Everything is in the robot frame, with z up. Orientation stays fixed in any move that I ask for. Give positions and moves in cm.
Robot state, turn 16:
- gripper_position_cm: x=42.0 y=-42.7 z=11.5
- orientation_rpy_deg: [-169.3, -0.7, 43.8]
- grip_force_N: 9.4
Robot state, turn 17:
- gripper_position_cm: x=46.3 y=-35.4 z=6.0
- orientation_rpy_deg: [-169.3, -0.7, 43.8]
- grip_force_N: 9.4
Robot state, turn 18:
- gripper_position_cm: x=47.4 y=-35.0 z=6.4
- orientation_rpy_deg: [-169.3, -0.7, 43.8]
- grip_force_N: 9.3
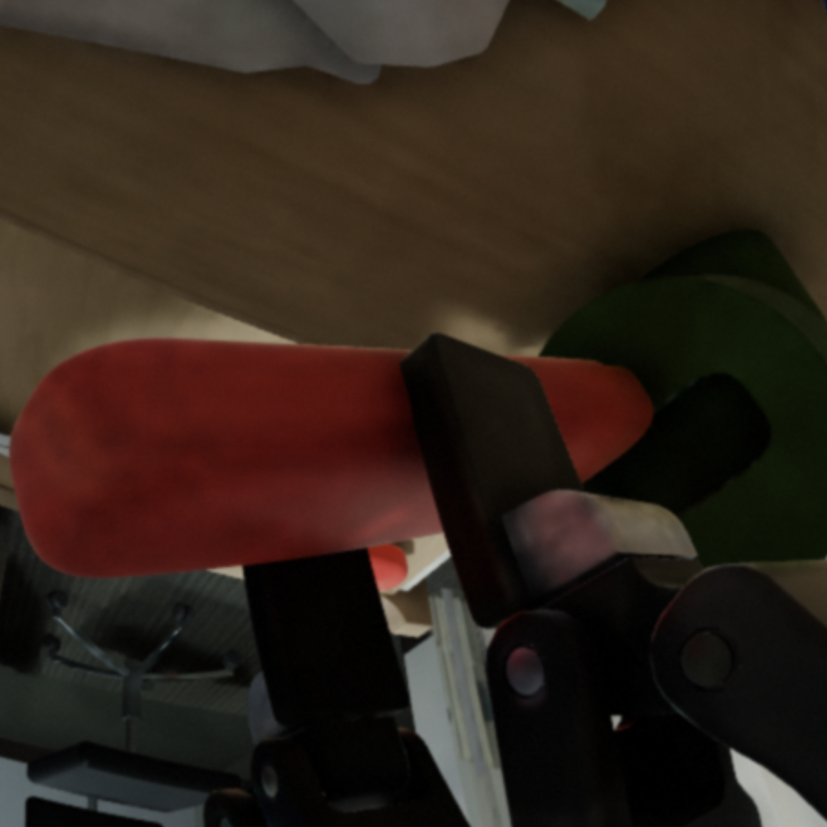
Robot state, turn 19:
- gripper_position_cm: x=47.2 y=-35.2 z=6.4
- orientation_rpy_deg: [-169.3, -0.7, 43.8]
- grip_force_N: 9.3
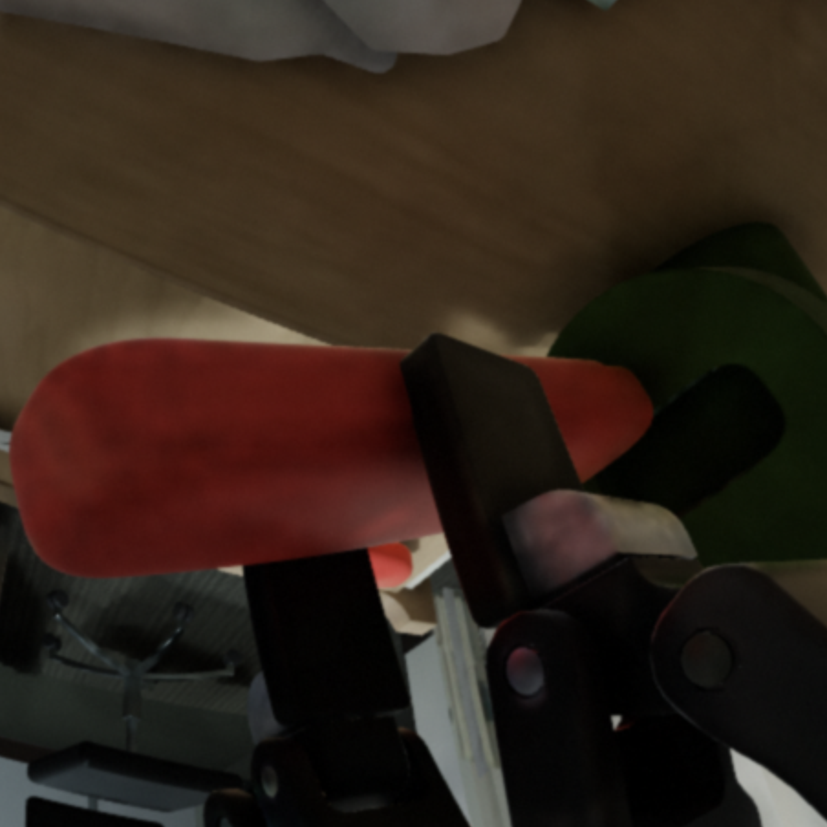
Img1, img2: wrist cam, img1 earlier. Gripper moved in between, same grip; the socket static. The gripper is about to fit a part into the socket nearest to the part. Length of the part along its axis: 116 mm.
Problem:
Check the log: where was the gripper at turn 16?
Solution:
x=42.0 y=-42.7 z=11.5
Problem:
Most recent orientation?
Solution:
[-169.3, -0.7, 43.8]
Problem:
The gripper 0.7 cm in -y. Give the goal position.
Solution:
x=47.2 y=-35.9 z=6.4
